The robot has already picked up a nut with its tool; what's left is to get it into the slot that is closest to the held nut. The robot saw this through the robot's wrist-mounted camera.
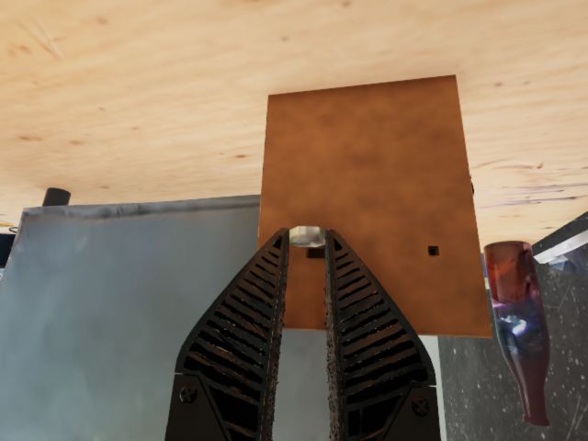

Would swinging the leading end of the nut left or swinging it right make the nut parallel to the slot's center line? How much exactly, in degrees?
right, 11°
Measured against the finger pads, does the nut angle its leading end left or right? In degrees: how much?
0°
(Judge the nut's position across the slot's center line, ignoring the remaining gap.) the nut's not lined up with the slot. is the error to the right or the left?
to the left
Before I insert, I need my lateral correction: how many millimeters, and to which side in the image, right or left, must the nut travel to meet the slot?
0.9 mm, right
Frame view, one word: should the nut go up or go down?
up
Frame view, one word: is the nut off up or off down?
down
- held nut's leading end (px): [307, 240]
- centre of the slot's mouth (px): [320, 251]
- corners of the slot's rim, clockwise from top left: [306, 245], [335, 245], [335, 257], [306, 257]
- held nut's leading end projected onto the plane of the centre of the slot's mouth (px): [319, 258]
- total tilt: 11°
